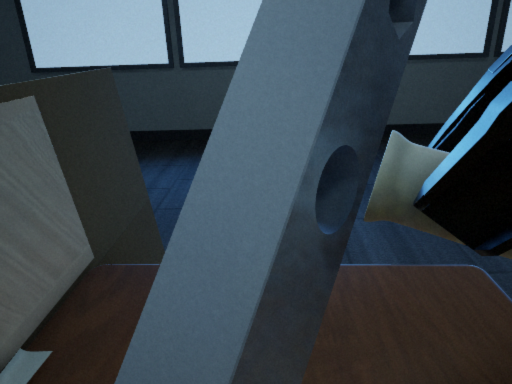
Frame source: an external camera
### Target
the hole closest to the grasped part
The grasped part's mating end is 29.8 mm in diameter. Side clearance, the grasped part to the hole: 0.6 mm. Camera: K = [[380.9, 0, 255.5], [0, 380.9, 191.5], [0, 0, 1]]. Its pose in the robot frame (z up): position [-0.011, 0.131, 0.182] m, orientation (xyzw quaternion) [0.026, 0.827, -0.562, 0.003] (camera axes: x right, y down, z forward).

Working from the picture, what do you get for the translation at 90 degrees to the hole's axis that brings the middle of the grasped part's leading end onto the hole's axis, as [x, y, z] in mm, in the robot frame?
[0.2, 0.3, -7.6]
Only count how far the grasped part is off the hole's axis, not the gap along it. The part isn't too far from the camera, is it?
No, it isn't.
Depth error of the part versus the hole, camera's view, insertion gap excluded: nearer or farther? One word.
nearer
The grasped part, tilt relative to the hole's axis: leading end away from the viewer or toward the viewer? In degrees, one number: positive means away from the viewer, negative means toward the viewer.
-19
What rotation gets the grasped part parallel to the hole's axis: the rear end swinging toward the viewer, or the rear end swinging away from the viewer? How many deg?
Toward, 19°
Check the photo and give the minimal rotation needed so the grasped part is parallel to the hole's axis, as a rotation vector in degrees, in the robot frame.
[8, 9, -16]
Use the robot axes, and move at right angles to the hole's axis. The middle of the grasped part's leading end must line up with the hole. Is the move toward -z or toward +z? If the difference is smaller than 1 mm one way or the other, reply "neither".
-z
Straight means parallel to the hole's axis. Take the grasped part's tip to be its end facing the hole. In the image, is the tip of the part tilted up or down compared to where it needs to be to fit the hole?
up
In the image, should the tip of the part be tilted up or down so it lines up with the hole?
down
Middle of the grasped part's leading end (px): (377, 175)
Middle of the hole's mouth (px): (338, 190)
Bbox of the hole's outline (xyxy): [315, 145, 358, 234]
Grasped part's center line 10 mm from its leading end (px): (410, 185)
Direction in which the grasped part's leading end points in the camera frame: [-0.91, -0.30, 0.29]
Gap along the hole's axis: 13 mm
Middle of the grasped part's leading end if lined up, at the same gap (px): (375, 198)
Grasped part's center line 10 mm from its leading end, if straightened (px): (409, 182)
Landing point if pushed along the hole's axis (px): (340, 168)
